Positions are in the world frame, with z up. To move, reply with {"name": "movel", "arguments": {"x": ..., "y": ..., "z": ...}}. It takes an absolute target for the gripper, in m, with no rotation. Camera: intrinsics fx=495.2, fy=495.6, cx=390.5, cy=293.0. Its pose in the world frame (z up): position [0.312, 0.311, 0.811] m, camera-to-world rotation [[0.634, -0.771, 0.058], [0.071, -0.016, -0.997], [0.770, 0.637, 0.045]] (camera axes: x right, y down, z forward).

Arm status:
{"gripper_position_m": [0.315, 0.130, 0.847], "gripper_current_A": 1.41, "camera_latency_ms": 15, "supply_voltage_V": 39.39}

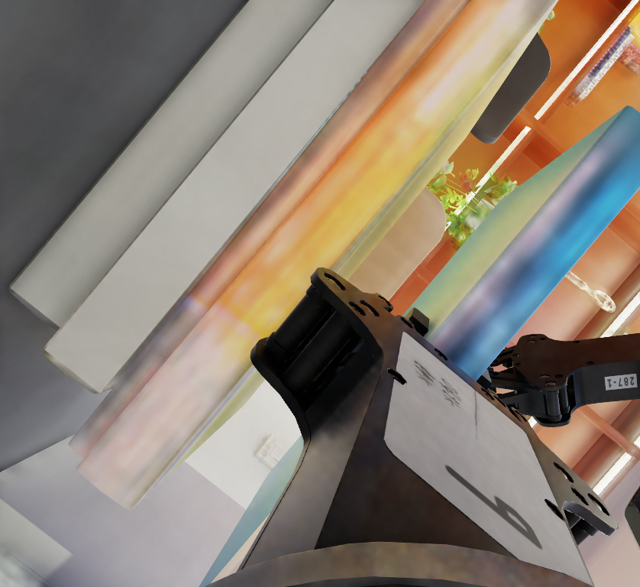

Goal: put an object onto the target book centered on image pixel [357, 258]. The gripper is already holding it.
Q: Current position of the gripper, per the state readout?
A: [0.315, 0.130, 0.847]
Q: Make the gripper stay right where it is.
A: {"name": "movel", "arguments": {"x": 0.315, "y": 0.130, "z": 0.847}}
